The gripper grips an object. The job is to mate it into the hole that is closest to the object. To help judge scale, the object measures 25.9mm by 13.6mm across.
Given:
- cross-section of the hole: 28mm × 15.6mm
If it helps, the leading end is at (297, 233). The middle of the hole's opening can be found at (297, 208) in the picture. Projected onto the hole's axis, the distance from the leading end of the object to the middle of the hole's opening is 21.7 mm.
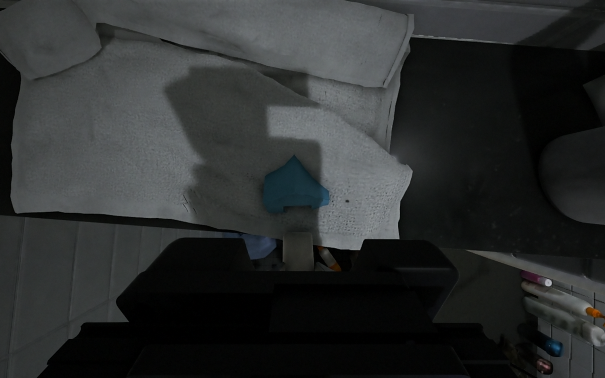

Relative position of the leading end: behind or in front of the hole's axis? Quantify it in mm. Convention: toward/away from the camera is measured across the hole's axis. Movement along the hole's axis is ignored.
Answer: Hard to tell from this view: somewhere between 3.0 mm in front and 8.0 mm behind. I'd look again from closer, or from another side.
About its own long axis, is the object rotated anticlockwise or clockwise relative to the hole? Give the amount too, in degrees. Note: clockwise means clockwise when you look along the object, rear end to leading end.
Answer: clockwise, 9 degrees
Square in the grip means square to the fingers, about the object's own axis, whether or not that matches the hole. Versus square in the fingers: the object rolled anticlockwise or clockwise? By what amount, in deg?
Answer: clockwise, 6 degrees
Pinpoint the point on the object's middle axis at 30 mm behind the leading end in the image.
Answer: (298, 269)
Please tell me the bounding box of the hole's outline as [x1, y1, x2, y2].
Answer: [281, 205, 312, 212]
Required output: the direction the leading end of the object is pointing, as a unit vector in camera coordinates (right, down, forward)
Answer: [-0.06, -0.86, 0.50]
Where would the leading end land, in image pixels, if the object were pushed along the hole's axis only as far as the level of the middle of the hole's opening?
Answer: (296, 211)
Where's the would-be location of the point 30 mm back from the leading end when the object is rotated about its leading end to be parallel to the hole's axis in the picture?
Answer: (297, 269)
